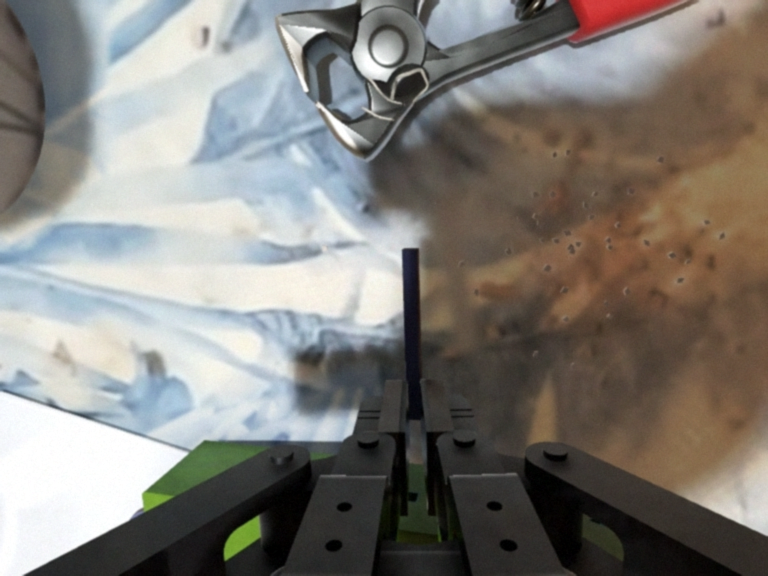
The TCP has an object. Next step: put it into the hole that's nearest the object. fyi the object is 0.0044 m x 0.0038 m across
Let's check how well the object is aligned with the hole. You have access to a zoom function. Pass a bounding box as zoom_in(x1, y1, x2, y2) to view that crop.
zoom_in(320, 330, 540, 550)
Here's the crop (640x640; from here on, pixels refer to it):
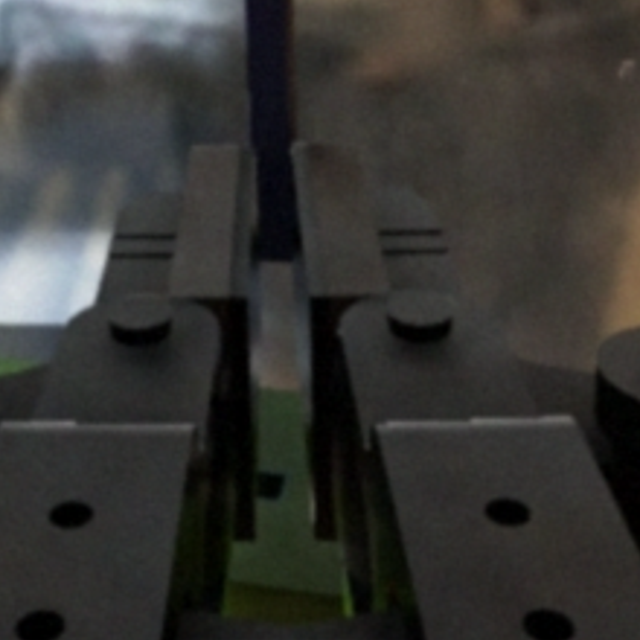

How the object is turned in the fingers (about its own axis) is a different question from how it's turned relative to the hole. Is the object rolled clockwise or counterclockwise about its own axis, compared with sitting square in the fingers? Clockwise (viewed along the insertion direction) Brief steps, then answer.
Across its leading end, its midline runs from (254, 253) to (296, 256)
Square in the fingers, that would run from (254, 255) to (296, 255)
So it's rolled about 11° clockwise
Answer: clockwise

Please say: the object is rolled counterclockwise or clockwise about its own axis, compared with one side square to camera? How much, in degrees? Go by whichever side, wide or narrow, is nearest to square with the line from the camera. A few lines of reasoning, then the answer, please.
Across its leading end, its midline runs from (254, 253) to (296, 256)
Square to the camera, that would run from (254, 255) to (296, 255)
So it's rolled about 11° clockwise
Answer: clockwise, 11 degrees

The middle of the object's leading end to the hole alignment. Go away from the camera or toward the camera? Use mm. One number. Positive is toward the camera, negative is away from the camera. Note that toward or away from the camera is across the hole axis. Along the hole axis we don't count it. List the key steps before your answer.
Leading end at (275, 255), hole at (259, 484)
Gap along the axis ≈ 25.3 mm
Pushed straight in, it lands at (278, 469)
Its miss has a component of 14.8 px away from the camera
Scale that way ≈ 5.66 px/mm
Offset = 14.8 / 5.66 = 2.6 mm
Answer: 2.6

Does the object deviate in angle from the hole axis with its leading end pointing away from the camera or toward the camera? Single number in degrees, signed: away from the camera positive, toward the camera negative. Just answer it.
-1

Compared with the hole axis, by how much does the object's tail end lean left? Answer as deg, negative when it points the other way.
1
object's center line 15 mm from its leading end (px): (271, 120)
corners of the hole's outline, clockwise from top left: (240, 468), (286, 474), (278, 500), (231, 494)
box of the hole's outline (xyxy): [231, 468, 286, 500]
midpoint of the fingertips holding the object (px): (275, 259)
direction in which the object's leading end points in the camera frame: [0.04, 0.98, 0.20]
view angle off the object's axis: 64 degrees
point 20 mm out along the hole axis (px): (256, 313)
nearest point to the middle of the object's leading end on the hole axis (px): (255, 267)
